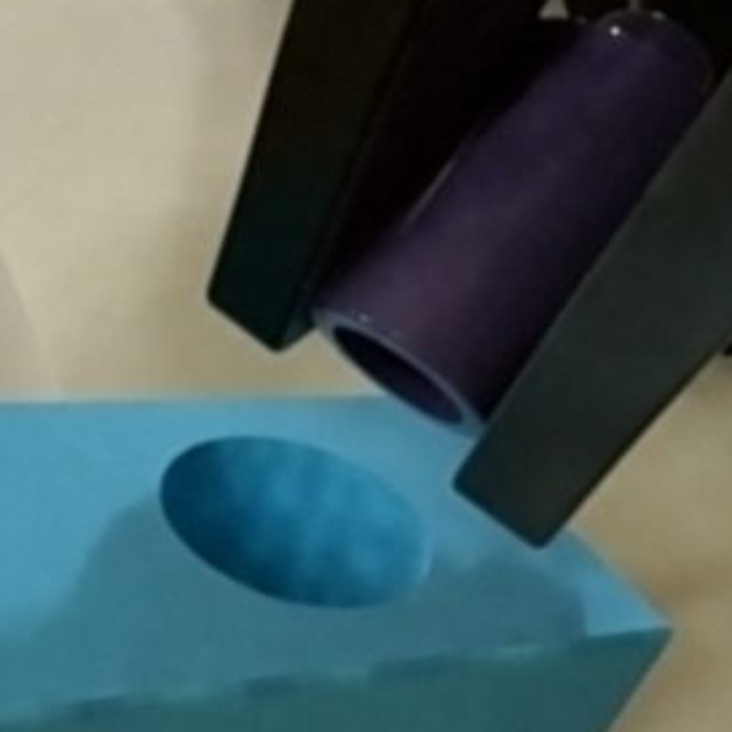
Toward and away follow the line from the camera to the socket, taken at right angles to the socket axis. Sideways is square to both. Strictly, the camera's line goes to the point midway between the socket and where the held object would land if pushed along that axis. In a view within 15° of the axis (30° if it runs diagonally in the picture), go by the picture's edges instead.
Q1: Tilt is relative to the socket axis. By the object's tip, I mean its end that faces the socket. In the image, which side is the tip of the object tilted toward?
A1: Left
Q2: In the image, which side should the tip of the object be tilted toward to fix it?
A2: Right
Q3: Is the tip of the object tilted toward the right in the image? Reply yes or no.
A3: no
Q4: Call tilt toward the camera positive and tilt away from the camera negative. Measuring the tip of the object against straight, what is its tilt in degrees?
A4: +37°
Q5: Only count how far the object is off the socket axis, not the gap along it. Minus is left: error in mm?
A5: 3.6 mm
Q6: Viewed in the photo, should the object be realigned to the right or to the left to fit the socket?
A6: Left
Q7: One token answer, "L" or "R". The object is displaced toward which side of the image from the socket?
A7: R
